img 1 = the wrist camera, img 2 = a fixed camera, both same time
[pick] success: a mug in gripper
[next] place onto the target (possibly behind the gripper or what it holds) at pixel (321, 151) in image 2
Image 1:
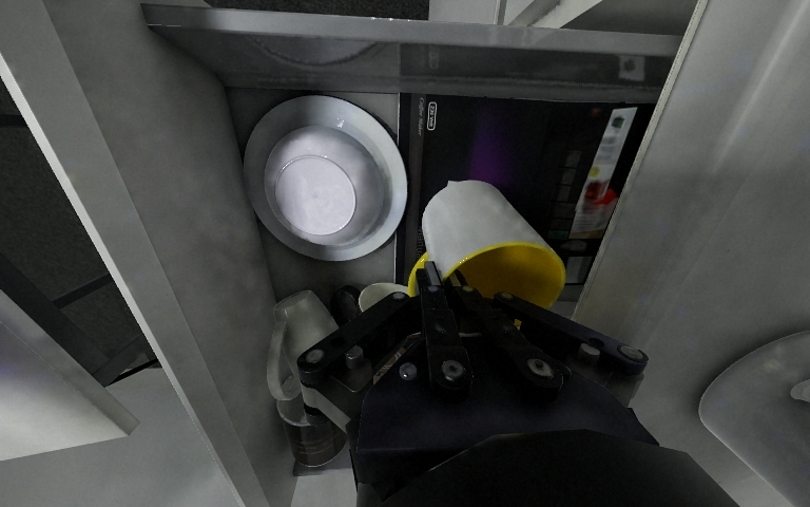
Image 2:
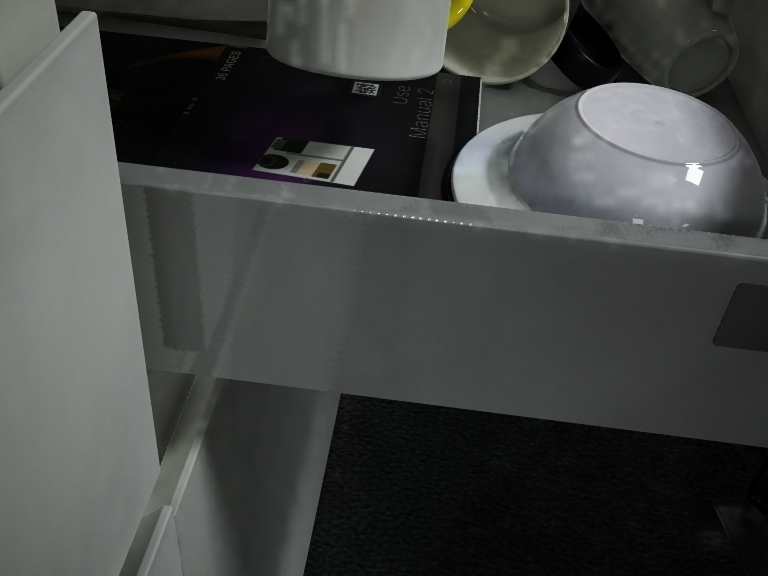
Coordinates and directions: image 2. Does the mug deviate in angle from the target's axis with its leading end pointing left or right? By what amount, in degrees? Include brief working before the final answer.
Leading end at (354,58)
20 mm back along its center line: (358,13)
If it were straight, that would be at (356,15)
The difference has a component of 1.9 px right
At about 2.27 px/mm, that's 1.9 / 2.27 = 0.8 mm
Its tail end leans asin(0.8 / 20) = 2° that way, so its leading end points left
So: left, 2°

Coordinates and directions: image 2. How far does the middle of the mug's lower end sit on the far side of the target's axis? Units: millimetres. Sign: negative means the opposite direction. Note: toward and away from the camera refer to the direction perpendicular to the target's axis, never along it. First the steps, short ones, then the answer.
Image 2: leading end at (354,58), target at (321,151)
Image 1: leading end at (463,220), target at (462,205)
Let g be the gap along the axis, d the offset away from image 2's camera, and s the offset to the right in image 2
s ≈ 13.6 mm
In image 2 it looks 42.4 mm out along the axis: 0.86 g + 0.51 d - 0.01 s = 42.4
In image 1 it looks 10.1 mm across the axis (down is positive): 0.71 d + 0.7 s = 10.1
Solving: g = 49.0 mm, d = 0.8 mm
So: 0.8

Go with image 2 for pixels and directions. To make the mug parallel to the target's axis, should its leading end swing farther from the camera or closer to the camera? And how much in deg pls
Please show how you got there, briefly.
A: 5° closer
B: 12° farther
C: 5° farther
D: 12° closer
Leading end at (354,58)
20 mm back along its center line: (358,13)
If it were straight, that would be at (356,15)
The difference has a component of 3.7 px farther from the camera
At about 0.89 px/mm, that's 3.7 / 0.89 = 4.2 mm
Its tail end leans asin(4.2 / 20) = 12° that way, so its leading end points closer to the camera
So: B

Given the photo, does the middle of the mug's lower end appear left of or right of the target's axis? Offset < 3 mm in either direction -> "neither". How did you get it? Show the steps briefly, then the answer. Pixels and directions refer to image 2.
Leading end at (354,58), target at (321,151)
Gap along the axis ≈ 49.0 mm
Pushed straight on, it lands at (349,152)
Its miss has a component of 27.8 px right
Scale that way ≈ 2.04 px/mm
Offset = 27.8 / 2.04 = 13.6 mm
So: right

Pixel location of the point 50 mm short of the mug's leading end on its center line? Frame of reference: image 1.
(478,252)

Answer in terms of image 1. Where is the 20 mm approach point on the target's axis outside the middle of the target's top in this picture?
(468,209)

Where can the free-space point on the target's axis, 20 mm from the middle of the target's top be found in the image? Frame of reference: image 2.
(322,115)

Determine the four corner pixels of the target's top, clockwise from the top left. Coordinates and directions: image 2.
(225,46), (483,77), (467,312), (86,260)

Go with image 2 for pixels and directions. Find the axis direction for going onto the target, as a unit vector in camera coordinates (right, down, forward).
[-0.07, 0.77, 0.64]

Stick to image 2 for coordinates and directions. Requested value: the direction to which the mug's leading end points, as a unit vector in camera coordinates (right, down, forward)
[-0.11, 0.88, 0.46]

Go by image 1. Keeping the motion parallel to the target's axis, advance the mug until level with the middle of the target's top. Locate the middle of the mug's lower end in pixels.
(451,207)
